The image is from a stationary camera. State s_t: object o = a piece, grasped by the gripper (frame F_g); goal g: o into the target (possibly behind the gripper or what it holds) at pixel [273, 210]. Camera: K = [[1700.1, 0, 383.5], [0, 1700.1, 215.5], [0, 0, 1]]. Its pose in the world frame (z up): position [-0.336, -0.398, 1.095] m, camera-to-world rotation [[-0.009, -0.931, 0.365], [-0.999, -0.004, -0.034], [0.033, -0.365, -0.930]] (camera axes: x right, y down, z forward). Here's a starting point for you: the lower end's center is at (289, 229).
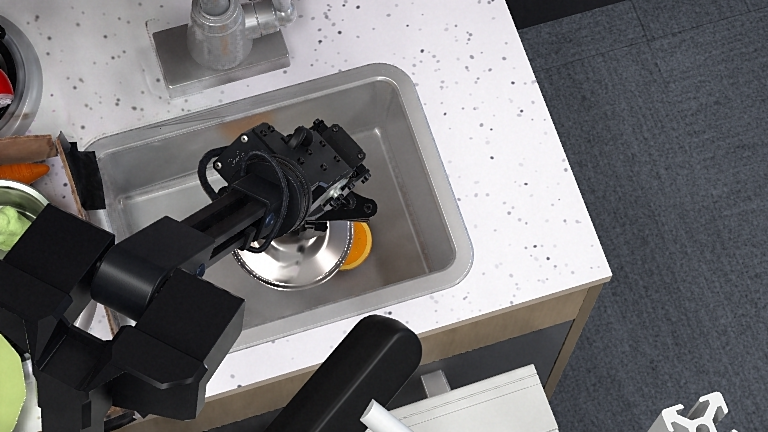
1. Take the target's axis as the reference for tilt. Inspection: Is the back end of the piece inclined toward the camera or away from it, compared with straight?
The back end is inclined 5.0° toward the camera.

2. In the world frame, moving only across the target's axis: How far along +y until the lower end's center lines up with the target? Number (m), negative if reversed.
0.011

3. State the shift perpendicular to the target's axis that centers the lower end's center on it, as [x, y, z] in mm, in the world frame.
[16.5, 11.3, 0.0]

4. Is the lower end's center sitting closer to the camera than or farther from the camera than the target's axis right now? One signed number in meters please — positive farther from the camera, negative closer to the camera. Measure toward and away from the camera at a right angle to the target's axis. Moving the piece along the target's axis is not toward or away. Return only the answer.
-0.017

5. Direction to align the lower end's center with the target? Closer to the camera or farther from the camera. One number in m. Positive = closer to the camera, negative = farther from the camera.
-0.017

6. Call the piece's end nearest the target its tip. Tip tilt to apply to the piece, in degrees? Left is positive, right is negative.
-6.7°

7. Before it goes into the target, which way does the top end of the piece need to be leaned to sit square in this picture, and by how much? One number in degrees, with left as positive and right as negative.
6.7°

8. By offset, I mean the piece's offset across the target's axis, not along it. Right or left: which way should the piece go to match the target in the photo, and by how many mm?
Left, 10 mm

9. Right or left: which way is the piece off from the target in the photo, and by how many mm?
Right, 10 mm

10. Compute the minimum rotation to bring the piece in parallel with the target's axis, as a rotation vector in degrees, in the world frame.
[-7, 4, 0]

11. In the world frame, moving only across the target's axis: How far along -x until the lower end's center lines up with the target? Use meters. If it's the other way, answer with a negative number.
-0.016

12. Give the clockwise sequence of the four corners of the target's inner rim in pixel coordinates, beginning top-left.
(89, 156), (392, 72), (461, 265), (146, 358)

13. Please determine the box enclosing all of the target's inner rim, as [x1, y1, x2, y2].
[89, 72, 461, 358]

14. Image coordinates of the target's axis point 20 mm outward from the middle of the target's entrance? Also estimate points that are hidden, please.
(272, 199)

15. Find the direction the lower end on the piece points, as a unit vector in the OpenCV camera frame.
[-0.15, 0.29, 0.94]

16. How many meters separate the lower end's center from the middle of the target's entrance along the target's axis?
0.007 m

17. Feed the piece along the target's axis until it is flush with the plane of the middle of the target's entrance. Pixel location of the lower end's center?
(289, 232)
